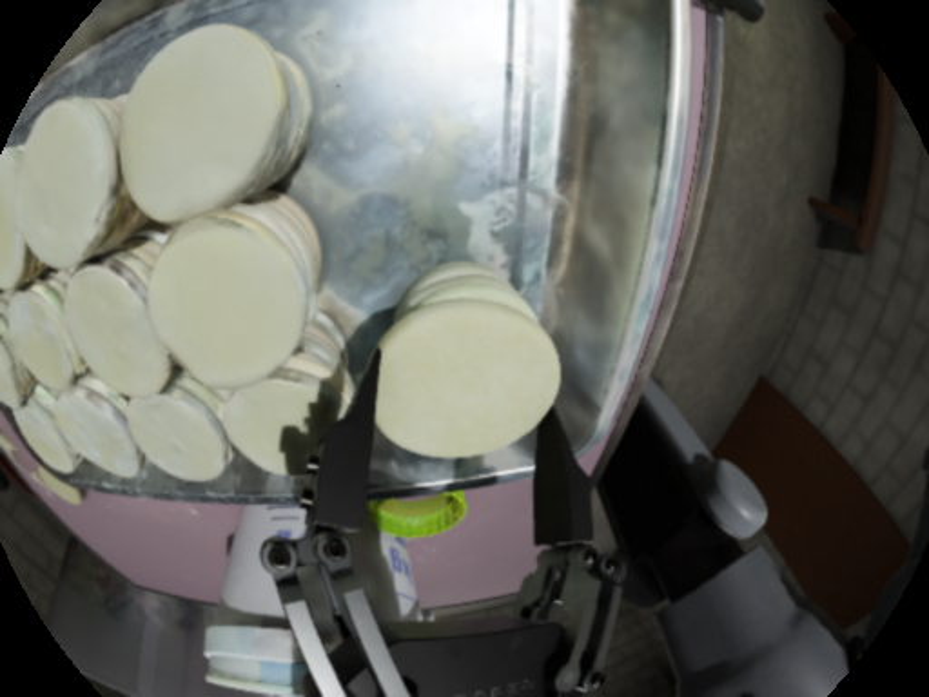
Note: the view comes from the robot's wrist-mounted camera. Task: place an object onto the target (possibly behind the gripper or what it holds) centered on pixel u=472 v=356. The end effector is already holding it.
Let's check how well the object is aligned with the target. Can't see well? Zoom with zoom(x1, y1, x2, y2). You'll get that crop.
zoom(250, 140, 640, 530)
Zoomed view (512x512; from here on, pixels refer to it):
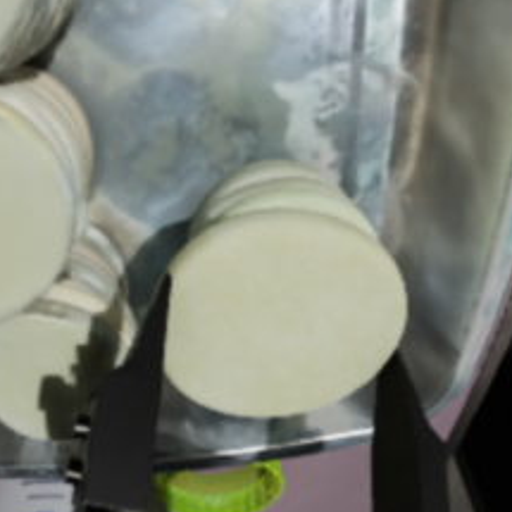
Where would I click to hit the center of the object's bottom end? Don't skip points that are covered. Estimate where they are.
x=281, y=317
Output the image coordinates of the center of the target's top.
x=290, y=284
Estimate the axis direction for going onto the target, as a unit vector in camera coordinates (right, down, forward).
[-0.21, -0.53, 0.82]
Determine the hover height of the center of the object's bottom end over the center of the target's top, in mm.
35.2 mm
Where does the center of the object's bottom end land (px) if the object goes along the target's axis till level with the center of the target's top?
x=260, y=258
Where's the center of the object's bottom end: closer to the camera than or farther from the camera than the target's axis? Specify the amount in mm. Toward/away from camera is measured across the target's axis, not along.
Closer, 15.9 mm
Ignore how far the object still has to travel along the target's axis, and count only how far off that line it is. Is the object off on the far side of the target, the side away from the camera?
No
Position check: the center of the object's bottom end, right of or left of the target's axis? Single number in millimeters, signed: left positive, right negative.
7.0
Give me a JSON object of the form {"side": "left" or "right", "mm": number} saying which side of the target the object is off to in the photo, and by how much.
{"side": "left", "mm": 7.0}
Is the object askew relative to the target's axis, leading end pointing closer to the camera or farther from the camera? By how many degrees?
Closer, 0.3°
